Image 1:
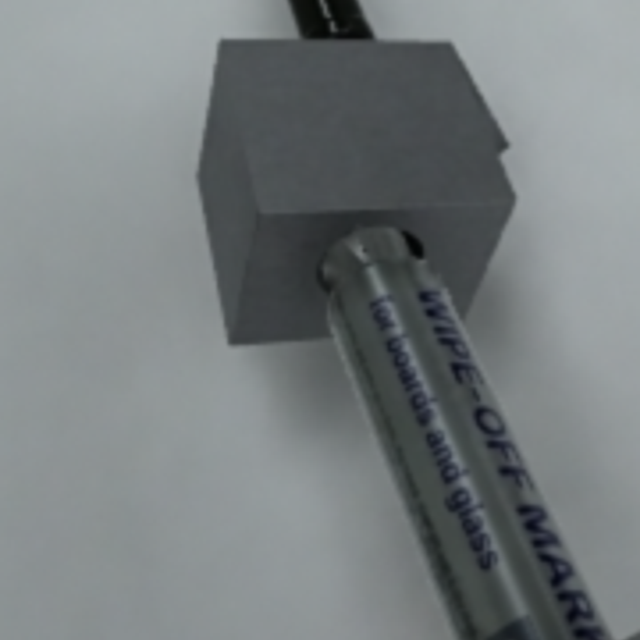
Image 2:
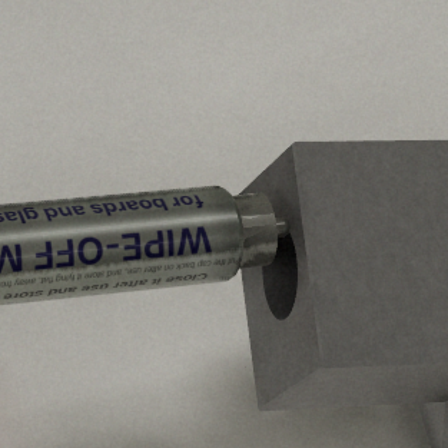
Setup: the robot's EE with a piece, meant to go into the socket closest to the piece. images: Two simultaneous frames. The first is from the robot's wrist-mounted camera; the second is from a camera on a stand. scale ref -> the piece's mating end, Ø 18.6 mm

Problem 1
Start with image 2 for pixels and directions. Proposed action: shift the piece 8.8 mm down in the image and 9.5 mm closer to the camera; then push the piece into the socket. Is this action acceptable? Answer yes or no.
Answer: No. That move goes the wrong way. Swing the piece's rear end 4° up in the image and 4° farther from the camera, pivoting on its leading end. Move the piece 8.8 mm down in the image and 9.5 mm farther from the camera. Then push it straight in.

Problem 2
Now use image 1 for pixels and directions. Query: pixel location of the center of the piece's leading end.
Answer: [353, 229]

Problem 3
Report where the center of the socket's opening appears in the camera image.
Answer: [370, 265]

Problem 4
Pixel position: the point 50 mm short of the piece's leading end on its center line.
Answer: [468, 493]

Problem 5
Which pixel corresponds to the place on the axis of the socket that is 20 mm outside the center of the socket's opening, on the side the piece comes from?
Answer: [399, 361]

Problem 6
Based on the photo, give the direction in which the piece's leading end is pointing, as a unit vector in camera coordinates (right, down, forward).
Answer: [-0.35, -0.67, 0.65]

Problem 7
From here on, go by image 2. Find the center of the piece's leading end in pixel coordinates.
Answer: [289, 225]

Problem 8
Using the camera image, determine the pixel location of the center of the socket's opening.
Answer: [279, 271]

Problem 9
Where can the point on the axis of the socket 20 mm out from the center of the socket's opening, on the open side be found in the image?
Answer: [183, 274]

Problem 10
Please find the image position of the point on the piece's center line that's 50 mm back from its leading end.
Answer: [46, 249]

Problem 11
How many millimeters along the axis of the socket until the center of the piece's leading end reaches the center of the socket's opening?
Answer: 1.5 mm

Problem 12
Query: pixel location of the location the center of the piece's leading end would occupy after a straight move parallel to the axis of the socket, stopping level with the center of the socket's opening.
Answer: [296, 225]

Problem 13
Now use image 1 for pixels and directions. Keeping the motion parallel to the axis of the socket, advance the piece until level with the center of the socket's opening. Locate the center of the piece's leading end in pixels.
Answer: [351, 222]
